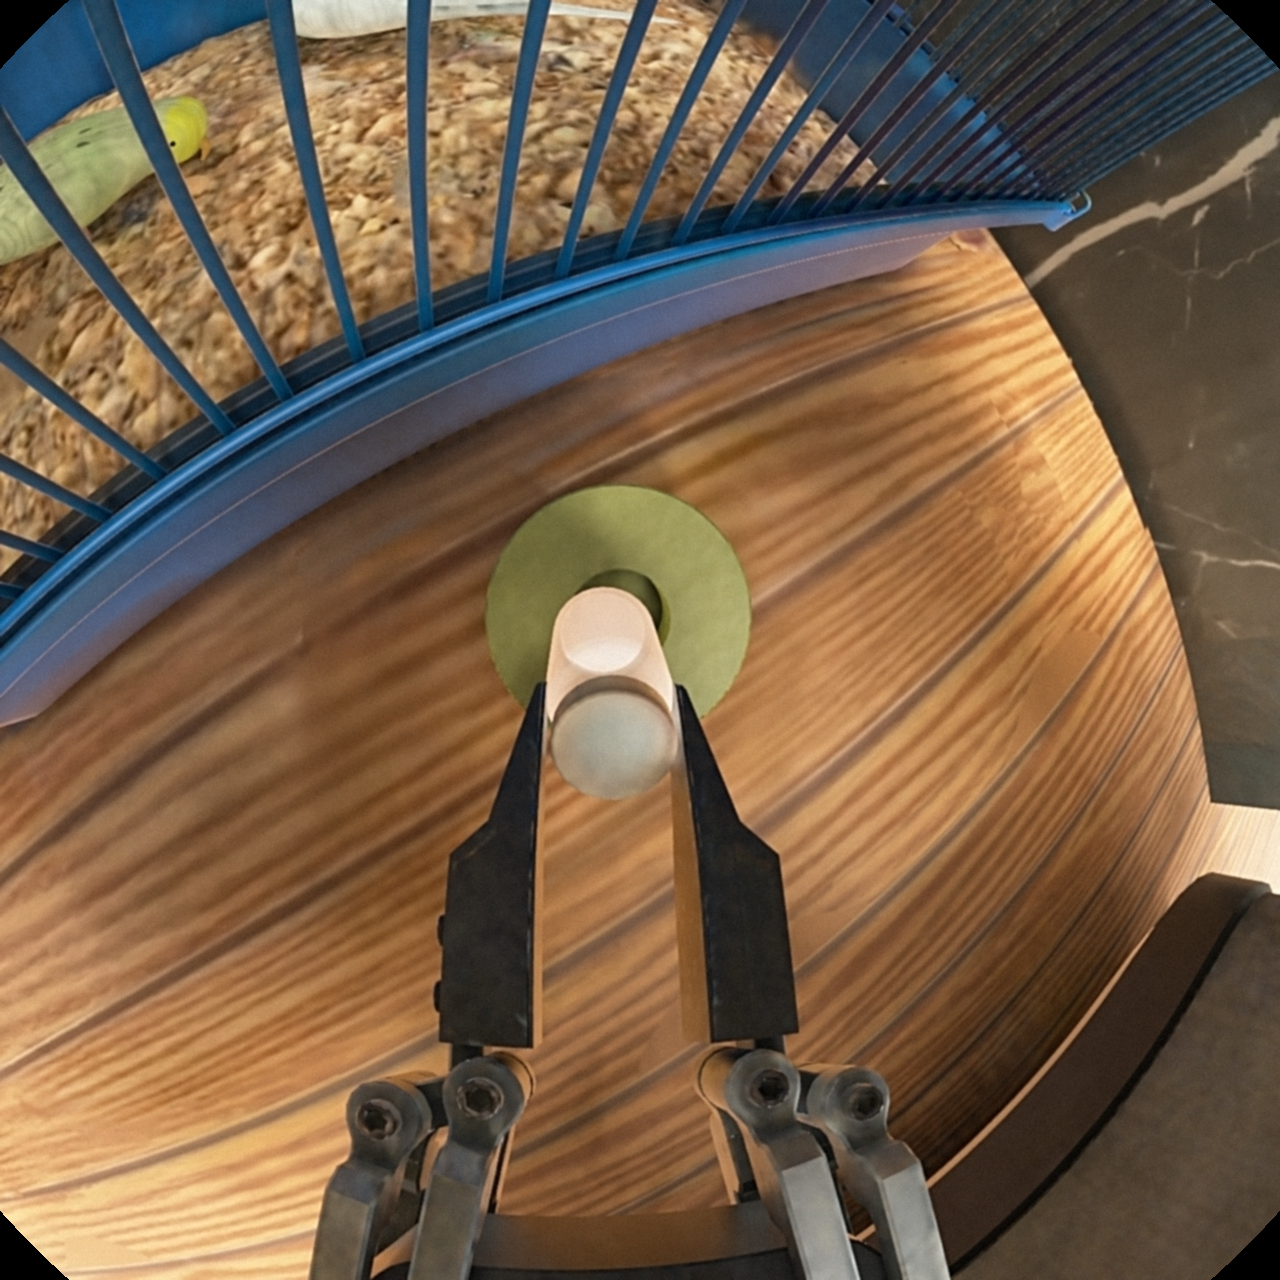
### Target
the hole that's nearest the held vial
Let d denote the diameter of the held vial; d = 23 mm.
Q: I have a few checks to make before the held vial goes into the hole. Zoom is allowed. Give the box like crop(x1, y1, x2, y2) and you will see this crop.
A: crop(450, 540, 760, 850)
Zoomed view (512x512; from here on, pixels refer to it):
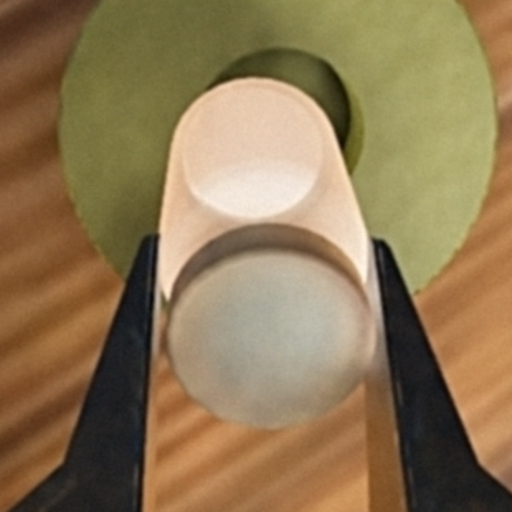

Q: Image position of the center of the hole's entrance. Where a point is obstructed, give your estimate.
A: (279, 132)

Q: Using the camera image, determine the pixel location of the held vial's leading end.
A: (253, 154)

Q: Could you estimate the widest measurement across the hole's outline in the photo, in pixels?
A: 170

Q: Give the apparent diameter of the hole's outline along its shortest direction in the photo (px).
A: 167

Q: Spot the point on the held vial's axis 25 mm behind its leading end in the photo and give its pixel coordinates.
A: (260, 227)

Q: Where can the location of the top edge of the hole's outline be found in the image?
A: (279, 47)

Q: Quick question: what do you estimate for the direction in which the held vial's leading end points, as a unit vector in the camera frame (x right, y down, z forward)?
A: [-0.09, -0.35, 0.93]

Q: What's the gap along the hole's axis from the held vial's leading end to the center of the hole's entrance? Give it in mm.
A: Unclear when looking along the axis: about 0 to 12 mm. A side view would settle it.

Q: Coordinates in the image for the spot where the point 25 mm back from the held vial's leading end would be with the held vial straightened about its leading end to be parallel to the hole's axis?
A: (255, 188)

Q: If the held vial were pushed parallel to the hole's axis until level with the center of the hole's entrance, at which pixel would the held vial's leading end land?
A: (253, 147)

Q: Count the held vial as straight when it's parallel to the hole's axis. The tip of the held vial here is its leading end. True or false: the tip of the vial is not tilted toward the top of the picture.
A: False

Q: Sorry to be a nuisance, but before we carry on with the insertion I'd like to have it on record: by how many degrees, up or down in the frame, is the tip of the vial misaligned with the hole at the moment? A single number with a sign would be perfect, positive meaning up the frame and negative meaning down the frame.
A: +11°

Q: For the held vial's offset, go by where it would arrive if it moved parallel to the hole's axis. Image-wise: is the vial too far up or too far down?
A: Too far down

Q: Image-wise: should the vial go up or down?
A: Up
